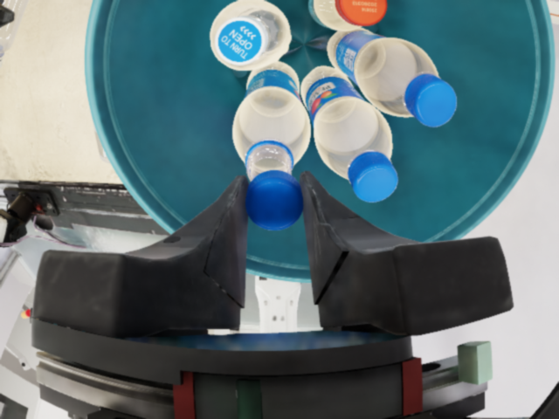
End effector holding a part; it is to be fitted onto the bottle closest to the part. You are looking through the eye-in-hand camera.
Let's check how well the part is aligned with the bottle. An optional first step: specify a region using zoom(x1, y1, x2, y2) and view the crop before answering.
zoom(220, 120, 330, 230)
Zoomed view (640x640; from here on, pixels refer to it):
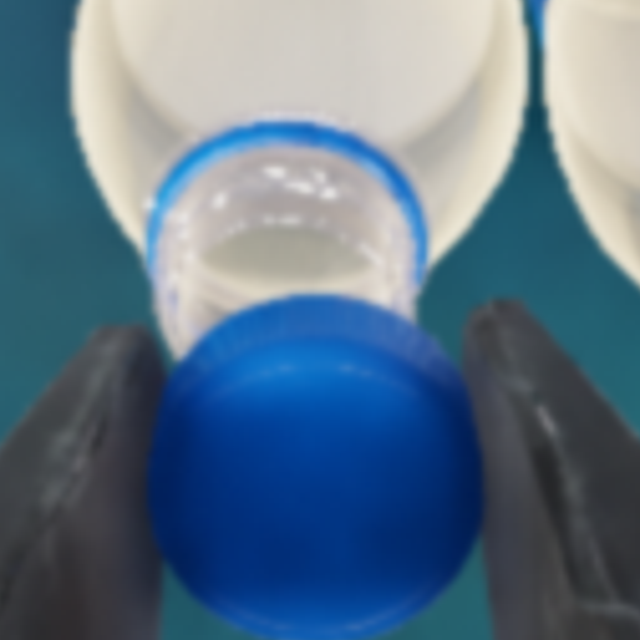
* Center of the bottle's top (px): [283, 318]
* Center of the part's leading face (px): [315, 446]
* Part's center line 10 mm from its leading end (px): [316, 493]
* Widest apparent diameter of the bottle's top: 243 px
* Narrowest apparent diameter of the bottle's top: 202 px
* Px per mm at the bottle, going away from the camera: 8.2
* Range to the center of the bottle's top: 16.2 cm
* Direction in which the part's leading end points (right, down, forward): [-0.02, -0.46, 0.89]
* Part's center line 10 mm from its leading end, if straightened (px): [315, 515]
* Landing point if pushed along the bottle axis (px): [317, 338]
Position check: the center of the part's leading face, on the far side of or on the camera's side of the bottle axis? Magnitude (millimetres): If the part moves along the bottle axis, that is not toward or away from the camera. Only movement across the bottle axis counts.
2.4 mm to the far side
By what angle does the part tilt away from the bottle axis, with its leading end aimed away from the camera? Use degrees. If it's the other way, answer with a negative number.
14
